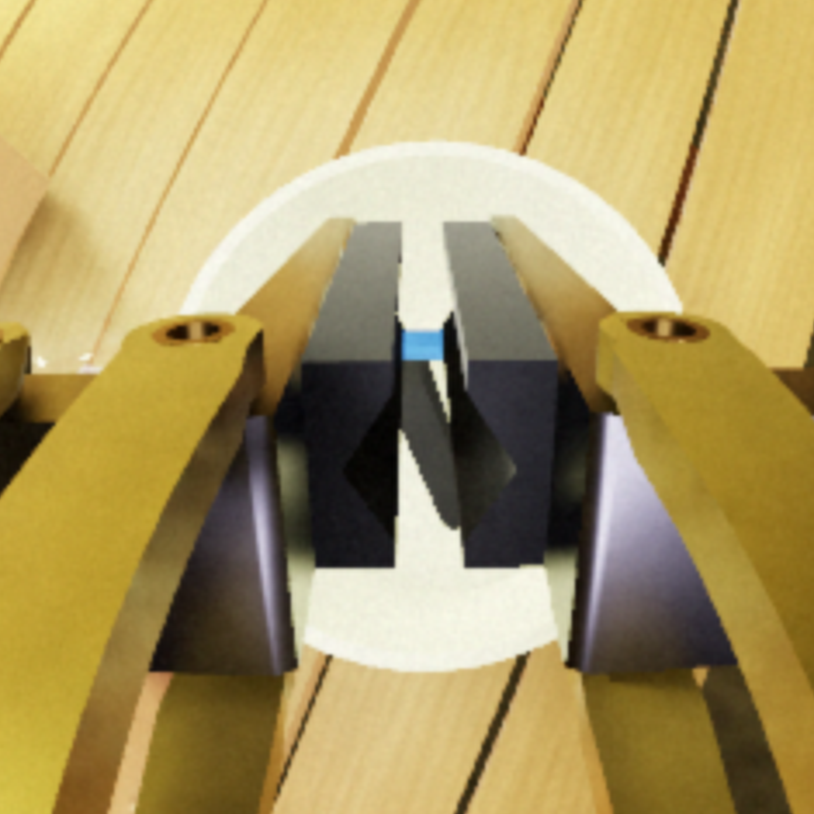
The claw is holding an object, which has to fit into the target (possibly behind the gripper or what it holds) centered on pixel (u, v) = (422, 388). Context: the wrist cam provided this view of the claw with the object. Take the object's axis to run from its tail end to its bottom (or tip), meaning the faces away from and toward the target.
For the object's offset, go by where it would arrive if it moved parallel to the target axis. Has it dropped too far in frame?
No
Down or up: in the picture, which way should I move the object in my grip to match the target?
down
